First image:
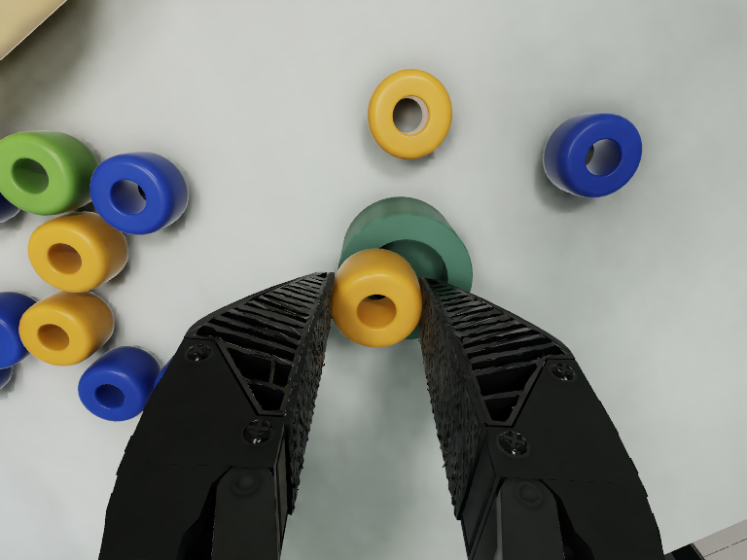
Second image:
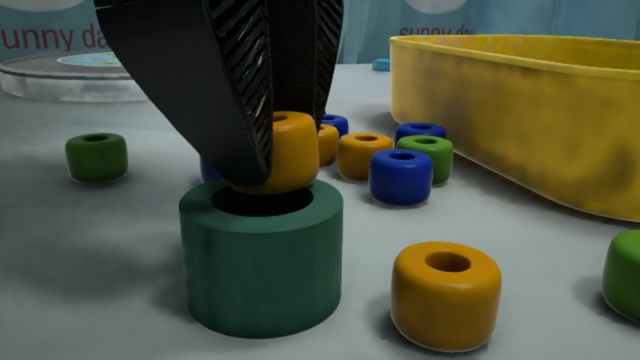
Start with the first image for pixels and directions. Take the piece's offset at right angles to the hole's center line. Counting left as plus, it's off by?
9.9 mm
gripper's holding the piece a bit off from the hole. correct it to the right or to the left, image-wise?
to the right
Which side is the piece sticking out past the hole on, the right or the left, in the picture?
left
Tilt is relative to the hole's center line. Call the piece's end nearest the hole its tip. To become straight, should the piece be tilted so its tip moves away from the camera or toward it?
It should be tilted so its tip moves away from the camera.
